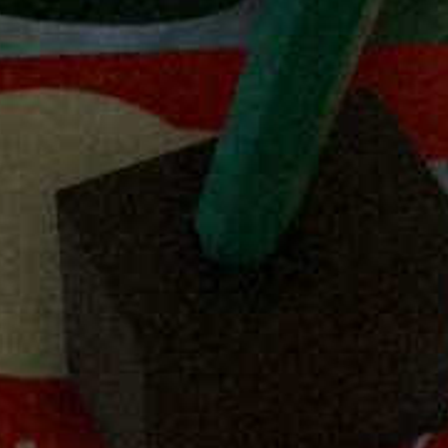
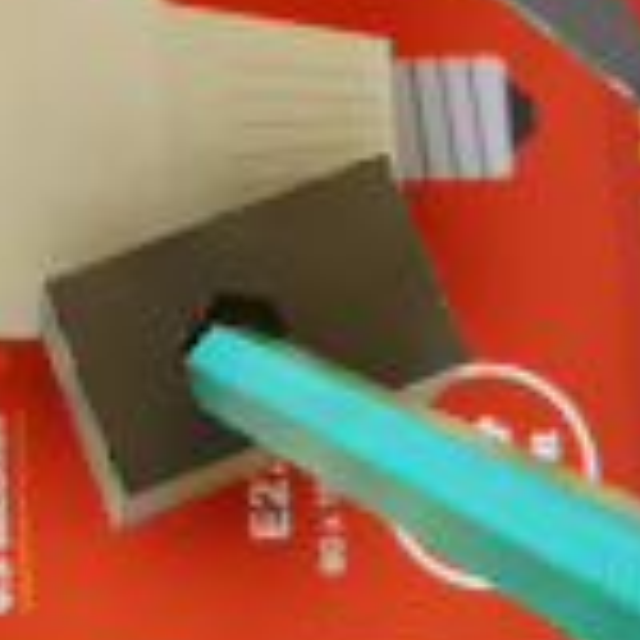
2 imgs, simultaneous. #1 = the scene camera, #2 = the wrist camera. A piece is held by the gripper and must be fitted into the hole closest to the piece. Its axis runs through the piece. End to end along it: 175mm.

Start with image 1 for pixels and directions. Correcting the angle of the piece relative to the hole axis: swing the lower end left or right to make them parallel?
Right
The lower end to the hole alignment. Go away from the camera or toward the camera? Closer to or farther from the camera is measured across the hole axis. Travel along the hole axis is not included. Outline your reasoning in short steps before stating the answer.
Lower end at (237, 231), hole at (244, 230)
Gap along the axis ≈ 2.6 mm
Pushed straight in, it lands at (237, 251)
Its miss has a component of 21.2 px toward the camera
Scale that way ≈ 9.29 px/mm
Offset = 21.2 / 9.29 = 2.3 mm
=> Away
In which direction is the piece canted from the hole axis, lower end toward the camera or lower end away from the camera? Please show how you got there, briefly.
If it were straight, the piece would be seen about 39° from end-on
It's seen about 27° from end-on
Its top leans 39 - 27 = 12° toward the camera, so its lower end points away from the camera
=> Away
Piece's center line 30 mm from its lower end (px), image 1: (304, 50)
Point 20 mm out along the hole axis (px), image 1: (249, 68)
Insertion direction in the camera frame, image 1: [0.03, 0.68, 0.73]
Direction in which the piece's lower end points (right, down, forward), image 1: [-0.09, 0.49, 0.86]
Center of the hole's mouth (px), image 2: (235, 345)
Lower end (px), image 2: (229, 368)
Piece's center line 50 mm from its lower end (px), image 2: (374, 444)
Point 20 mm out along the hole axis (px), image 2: (254, 307)
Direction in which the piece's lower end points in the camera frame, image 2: [-0.24, 0.05, 0.97]
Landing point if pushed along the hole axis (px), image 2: (227, 372)
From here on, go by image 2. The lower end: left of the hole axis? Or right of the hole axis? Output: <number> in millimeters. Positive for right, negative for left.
-0.7
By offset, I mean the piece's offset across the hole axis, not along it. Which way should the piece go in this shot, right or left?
It should go right.
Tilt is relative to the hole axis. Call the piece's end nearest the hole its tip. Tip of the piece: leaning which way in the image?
Left
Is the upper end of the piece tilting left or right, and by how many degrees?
Right, 7 degrees
